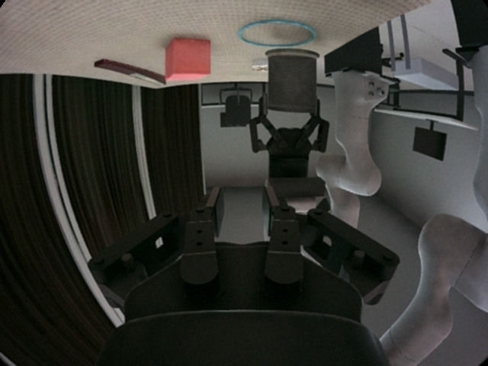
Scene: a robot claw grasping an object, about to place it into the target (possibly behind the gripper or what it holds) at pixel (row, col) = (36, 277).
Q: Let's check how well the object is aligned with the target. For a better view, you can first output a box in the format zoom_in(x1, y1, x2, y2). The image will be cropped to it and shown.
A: zoom_in(190, 0, 370, 180)
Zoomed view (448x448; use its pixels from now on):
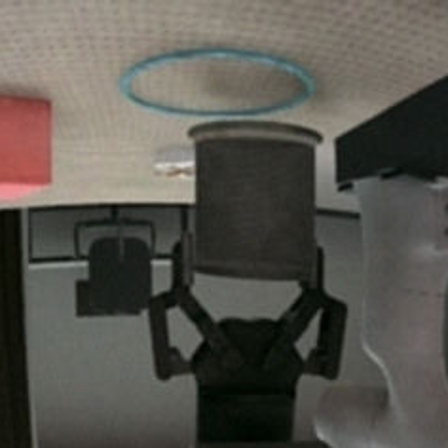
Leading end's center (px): (255, 131)
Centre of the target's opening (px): (217, 91)
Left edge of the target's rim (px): (127, 95)
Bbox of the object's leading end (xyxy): [187, 119, 322, 141]
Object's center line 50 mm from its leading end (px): (254, 202)
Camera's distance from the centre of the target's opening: 38.0 cm
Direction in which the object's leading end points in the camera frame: [-0.01, -0.89, -0.45]
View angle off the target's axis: 69 deg
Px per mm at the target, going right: 1.5
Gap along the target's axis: 31.8 mm
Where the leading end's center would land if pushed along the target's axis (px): (253, 89)
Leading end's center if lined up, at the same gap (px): (218, 132)
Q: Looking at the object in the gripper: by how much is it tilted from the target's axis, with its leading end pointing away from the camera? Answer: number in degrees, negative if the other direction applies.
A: -7
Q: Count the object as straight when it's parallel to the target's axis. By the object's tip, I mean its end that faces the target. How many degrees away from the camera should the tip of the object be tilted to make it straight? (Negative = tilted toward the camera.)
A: 7°
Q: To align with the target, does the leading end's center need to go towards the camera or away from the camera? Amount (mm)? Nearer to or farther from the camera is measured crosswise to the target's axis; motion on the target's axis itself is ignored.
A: Can't tell exactly from this view: somewhere between 4.0 mm towards and 13.0 mm away. I'd look again from closer, or from another side.
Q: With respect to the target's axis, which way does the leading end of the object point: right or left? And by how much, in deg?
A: Right, 1 deg
